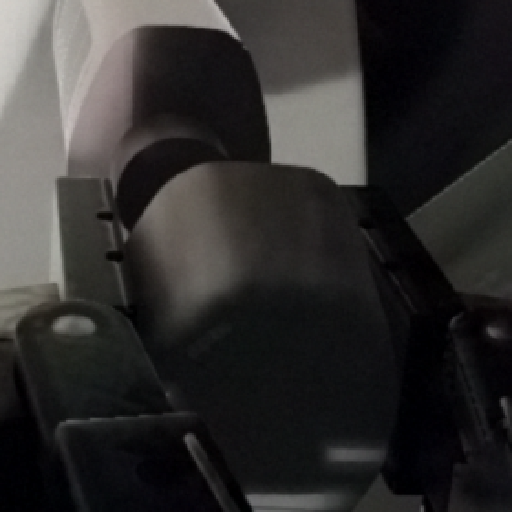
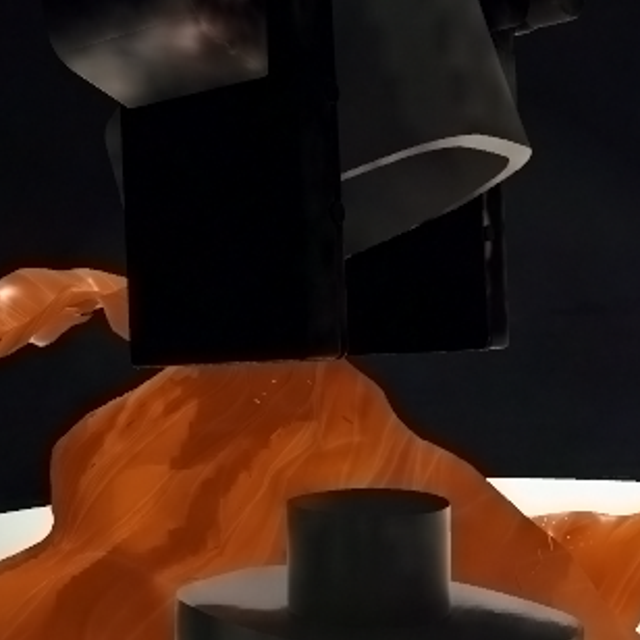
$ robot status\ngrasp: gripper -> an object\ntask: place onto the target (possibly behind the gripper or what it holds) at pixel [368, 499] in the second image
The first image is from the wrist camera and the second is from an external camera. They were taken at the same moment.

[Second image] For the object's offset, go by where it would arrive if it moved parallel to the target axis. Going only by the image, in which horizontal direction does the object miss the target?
Leftward
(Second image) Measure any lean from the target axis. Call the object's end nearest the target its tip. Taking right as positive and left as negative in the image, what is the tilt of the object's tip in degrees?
17.1°
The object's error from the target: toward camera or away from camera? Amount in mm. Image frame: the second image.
Toward camera, 0.8 mm.
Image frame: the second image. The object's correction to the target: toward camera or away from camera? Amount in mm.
Away from camera, 0.8 mm.
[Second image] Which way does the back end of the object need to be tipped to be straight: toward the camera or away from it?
The back end needs to be tipped toward the camera.
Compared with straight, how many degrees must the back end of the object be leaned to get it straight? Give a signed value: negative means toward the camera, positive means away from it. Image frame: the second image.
-9.7°
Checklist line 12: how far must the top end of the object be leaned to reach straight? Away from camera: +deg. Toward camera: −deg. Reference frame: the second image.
-9.7°
